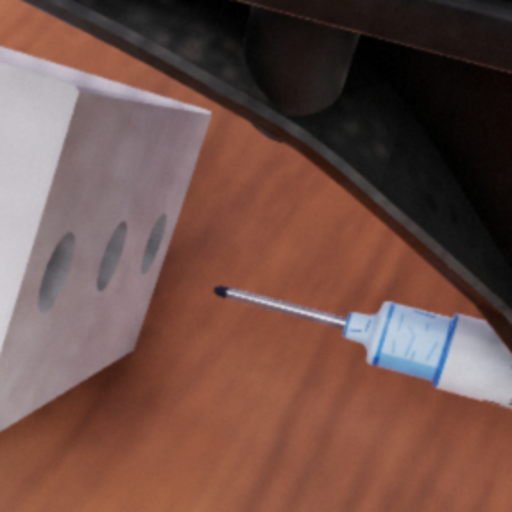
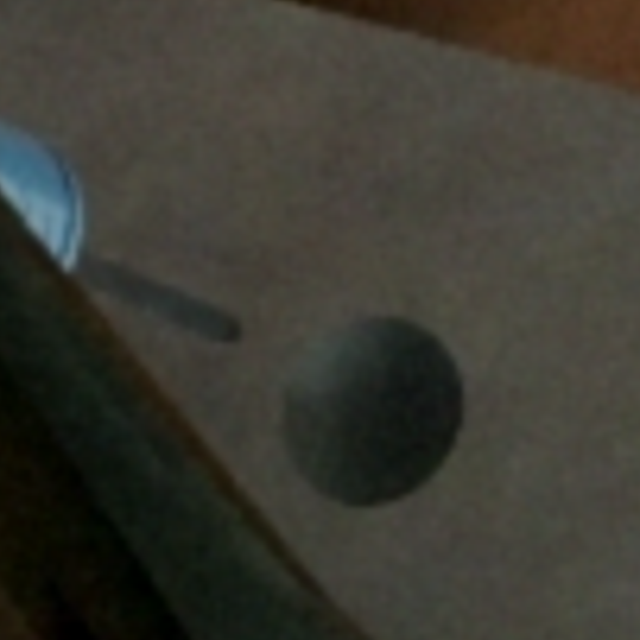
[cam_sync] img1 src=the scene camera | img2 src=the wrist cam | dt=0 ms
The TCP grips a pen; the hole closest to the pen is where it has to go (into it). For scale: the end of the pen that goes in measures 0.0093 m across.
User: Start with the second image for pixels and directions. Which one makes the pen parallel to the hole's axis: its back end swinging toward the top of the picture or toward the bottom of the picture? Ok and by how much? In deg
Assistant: 4 degrees up

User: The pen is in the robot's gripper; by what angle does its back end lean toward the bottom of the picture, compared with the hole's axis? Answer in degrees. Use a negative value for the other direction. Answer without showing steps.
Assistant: 4

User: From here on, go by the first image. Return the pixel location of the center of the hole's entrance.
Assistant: [112, 256]

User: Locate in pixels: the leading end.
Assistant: [214, 289]

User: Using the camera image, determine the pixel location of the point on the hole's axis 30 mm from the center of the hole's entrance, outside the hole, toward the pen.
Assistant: [305, 324]

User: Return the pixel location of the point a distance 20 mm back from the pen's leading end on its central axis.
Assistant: [351, 325]

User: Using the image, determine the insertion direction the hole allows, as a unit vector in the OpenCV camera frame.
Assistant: [-0.89, -0.35, 0.28]

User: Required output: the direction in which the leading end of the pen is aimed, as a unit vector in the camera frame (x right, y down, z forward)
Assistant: [-0.91, -0.27, 0.30]

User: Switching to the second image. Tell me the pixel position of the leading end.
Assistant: [235, 333]

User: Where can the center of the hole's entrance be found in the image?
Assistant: [371, 411]

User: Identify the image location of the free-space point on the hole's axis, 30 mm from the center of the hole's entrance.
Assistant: [119, 247]

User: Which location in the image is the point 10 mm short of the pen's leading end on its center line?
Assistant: [141, 292]

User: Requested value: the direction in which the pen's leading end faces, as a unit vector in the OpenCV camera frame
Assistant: [0.57, 0.25, 0.78]

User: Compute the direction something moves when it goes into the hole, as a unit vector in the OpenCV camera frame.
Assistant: [0.55, 0.33, 0.77]

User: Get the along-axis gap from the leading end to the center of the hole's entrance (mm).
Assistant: 16.0

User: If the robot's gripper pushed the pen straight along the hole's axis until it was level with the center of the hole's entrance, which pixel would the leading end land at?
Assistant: [361, 415]

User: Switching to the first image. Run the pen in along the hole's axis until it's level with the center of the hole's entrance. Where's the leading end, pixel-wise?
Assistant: [113, 253]
